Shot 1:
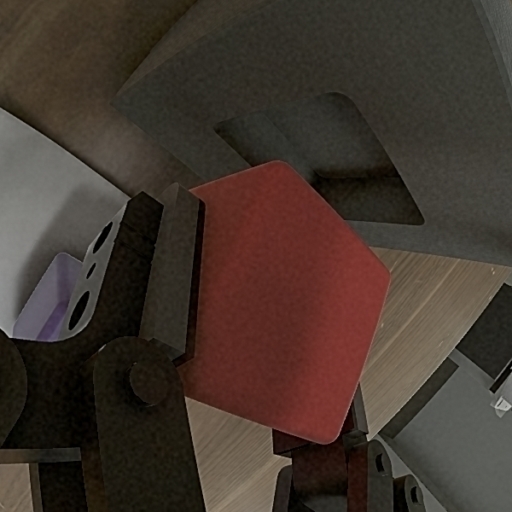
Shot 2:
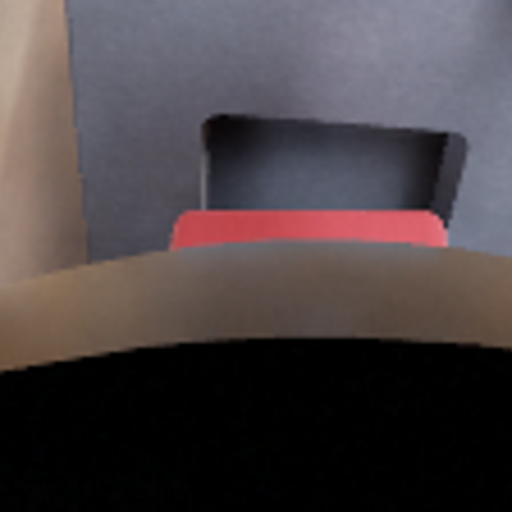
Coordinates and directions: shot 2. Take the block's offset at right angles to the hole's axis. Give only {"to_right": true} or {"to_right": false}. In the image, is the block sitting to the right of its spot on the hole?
{"to_right": false}
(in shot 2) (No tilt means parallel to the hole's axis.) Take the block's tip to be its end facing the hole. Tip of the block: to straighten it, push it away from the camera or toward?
Toward
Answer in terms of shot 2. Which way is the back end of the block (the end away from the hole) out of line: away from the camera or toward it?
Toward it
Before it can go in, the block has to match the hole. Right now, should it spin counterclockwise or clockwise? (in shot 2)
clockwise
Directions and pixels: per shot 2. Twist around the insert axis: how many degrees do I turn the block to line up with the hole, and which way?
5°, clockwise
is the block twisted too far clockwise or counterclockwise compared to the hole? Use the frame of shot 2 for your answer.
counterclockwise
